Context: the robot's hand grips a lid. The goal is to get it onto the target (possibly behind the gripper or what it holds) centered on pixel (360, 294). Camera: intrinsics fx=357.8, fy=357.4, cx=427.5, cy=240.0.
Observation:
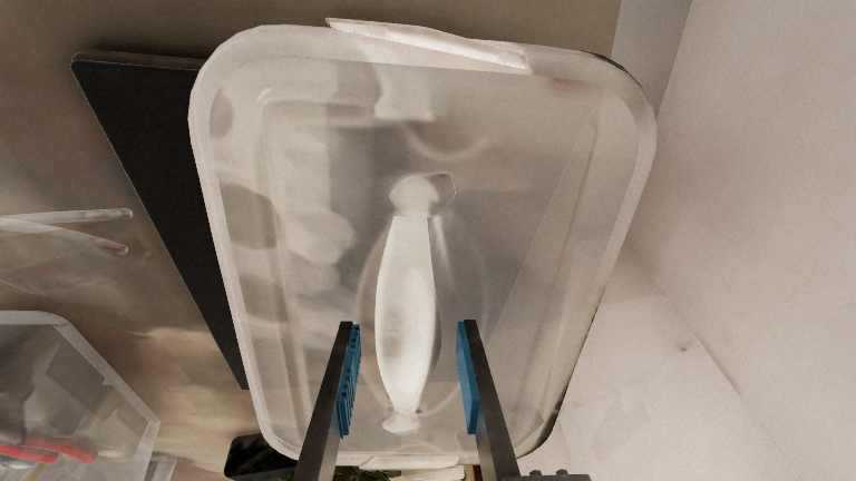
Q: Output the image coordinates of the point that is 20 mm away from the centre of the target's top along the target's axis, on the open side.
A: (359, 320)

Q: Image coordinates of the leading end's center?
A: (417, 312)

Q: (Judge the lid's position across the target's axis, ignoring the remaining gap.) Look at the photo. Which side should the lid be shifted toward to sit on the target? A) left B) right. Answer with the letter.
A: A

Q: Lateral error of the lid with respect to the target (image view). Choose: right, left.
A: Right

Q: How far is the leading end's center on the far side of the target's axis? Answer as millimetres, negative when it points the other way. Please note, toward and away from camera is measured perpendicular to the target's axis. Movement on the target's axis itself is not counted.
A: -31.2

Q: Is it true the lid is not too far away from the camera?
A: Yes

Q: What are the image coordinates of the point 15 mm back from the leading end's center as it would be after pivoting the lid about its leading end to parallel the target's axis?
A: (419, 337)

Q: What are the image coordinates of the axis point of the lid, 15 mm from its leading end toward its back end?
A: (417, 332)

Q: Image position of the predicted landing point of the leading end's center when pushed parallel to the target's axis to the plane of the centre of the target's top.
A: (412, 261)

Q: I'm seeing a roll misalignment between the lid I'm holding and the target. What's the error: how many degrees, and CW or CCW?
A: 2° CCW

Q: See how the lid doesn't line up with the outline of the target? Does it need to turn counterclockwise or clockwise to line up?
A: clockwise

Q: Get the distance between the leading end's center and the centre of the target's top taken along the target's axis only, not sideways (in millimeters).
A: 37.5 mm

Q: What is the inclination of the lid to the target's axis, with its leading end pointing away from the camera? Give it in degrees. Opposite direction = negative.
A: 15

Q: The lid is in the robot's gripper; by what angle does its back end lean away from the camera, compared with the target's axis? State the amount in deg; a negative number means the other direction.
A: -15

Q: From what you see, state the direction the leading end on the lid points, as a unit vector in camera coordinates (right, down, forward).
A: [-0.04, -0.48, 0.88]

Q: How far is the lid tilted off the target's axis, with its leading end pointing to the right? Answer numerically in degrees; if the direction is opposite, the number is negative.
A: 4

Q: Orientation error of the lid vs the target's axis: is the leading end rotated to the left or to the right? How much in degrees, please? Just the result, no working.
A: right, 4 degrees

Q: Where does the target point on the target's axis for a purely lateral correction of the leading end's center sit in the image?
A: (358, 346)
